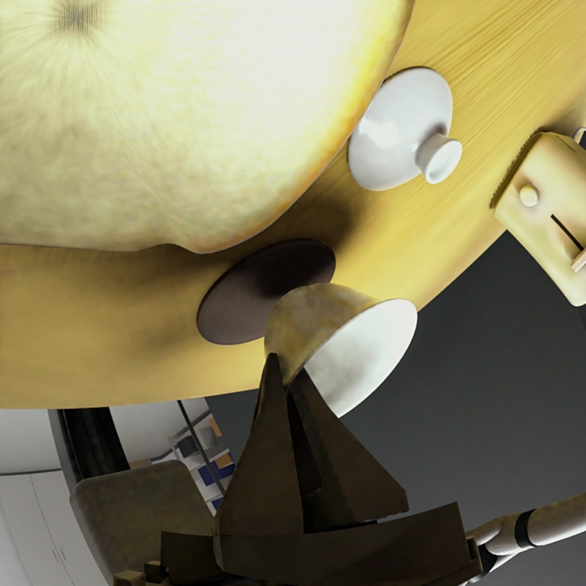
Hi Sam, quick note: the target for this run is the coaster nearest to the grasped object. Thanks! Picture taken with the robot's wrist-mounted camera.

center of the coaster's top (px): [271, 301]
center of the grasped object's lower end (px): [295, 312]
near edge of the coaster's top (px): [245, 263]
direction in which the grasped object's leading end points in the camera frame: [-0.53, -0.54, 0.65]
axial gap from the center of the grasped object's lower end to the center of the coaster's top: 20 mm
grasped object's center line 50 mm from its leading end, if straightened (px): [344, 385]
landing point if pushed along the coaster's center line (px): [279, 286]
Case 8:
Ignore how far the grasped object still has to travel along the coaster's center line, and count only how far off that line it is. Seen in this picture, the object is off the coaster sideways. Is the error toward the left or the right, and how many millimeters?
Toward the right, 9 mm
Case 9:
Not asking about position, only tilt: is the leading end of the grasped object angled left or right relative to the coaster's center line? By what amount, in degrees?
left, 7°
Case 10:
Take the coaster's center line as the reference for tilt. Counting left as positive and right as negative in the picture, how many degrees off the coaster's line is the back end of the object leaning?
-7°
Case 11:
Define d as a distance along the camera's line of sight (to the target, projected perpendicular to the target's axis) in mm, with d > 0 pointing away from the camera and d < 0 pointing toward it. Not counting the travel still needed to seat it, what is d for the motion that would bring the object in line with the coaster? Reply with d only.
10
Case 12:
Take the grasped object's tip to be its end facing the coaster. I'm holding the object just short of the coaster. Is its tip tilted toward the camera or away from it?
Away from the camera.
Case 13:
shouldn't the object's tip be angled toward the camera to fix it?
yes
